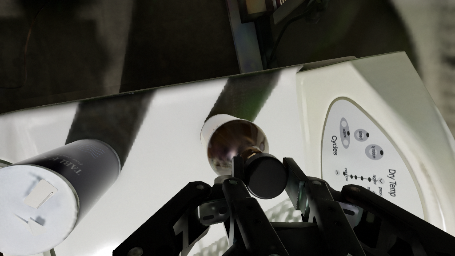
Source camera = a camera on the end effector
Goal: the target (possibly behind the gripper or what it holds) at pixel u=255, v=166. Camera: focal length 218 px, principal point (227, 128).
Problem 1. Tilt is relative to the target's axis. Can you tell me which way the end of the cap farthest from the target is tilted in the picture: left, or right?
Left
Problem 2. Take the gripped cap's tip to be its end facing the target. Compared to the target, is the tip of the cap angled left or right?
Right.
